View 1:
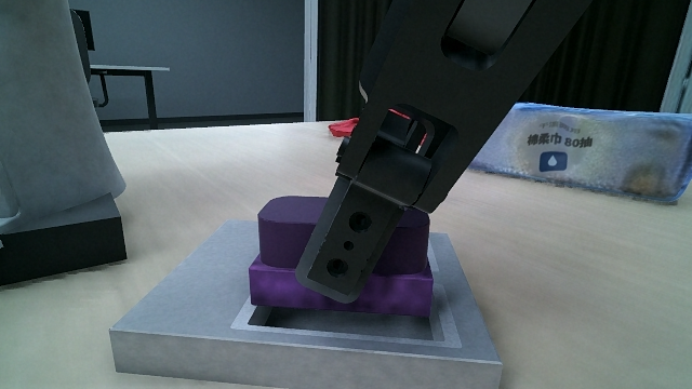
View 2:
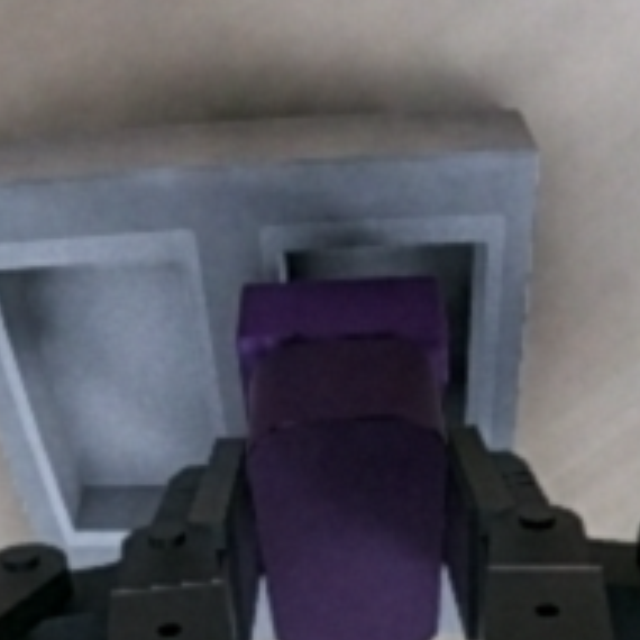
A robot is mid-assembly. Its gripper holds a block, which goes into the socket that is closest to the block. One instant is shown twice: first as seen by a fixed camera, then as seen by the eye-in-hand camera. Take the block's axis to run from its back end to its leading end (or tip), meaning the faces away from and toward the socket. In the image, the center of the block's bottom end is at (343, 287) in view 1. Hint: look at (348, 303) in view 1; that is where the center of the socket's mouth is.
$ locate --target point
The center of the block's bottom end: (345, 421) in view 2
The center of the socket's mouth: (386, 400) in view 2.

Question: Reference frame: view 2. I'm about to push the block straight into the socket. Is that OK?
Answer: Not yet. Move the block 0.008 m right and 0.003 m toward the camera. Then push it straight in.
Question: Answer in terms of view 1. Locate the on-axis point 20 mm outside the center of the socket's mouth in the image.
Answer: (350, 254)
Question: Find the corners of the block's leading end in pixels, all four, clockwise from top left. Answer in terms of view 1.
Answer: (274, 264), (421, 272), (430, 318), (250, 306)
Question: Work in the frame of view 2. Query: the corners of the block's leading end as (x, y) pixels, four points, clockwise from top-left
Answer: (240, 281), (438, 272), (427, 529), (273, 536)
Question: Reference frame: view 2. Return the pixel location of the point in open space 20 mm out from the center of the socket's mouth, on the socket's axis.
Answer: (394, 479)
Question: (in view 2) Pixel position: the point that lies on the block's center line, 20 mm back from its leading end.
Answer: (349, 503)
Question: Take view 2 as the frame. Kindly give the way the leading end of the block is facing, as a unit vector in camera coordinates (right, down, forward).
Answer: [-0.06, -0.61, 0.79]
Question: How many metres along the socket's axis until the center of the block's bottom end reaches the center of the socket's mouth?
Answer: 0.002 m
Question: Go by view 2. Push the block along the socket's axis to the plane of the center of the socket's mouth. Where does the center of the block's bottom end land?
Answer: (345, 414)
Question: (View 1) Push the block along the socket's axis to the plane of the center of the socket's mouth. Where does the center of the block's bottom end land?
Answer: (343, 292)
